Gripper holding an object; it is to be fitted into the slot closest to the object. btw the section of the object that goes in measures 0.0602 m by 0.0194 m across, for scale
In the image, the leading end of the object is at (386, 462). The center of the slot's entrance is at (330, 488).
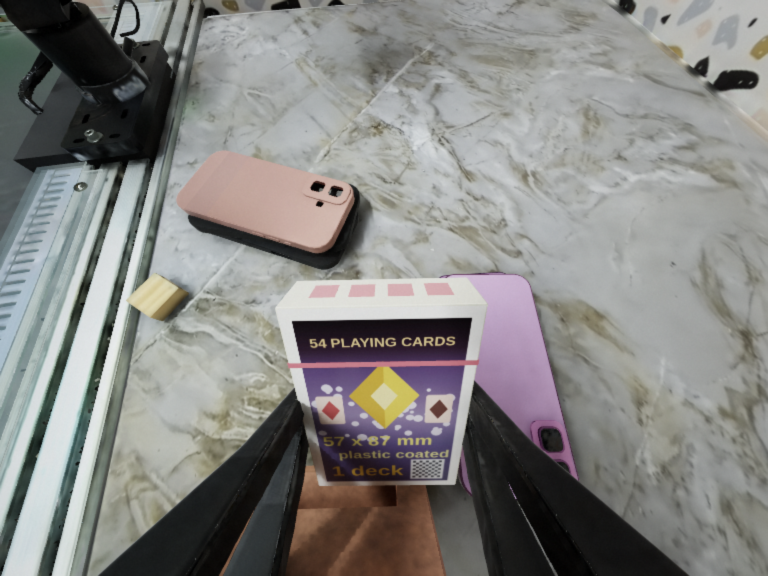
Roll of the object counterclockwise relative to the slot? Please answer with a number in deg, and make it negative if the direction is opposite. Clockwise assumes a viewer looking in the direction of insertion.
-1
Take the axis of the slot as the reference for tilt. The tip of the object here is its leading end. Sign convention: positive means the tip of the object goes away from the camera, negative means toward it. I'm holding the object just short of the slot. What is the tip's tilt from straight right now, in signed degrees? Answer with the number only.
30
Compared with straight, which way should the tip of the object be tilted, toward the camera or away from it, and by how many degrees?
Toward the camera, 30°
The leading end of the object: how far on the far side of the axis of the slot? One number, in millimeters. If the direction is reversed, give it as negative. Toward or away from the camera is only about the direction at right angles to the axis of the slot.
-9.4
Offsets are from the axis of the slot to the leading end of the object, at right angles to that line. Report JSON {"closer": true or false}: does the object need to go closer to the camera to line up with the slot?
{"closer": false}
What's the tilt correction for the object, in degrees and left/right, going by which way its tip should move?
3° left
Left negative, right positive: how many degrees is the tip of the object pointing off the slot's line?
3°
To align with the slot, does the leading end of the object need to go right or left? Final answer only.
left
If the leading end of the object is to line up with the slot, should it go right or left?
left
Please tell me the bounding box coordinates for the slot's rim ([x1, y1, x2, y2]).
[249, 469, 397, 510]
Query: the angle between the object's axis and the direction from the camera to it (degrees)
29°
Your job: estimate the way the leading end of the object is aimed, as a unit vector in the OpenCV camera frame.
[0.02, 0.91, 0.42]
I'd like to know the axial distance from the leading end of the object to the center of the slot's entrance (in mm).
14.6 mm
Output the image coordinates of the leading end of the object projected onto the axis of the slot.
(329, 456)
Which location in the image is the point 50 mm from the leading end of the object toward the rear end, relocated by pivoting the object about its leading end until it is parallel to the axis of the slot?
(383, 354)
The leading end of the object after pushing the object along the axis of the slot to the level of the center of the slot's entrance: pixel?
(387, 495)
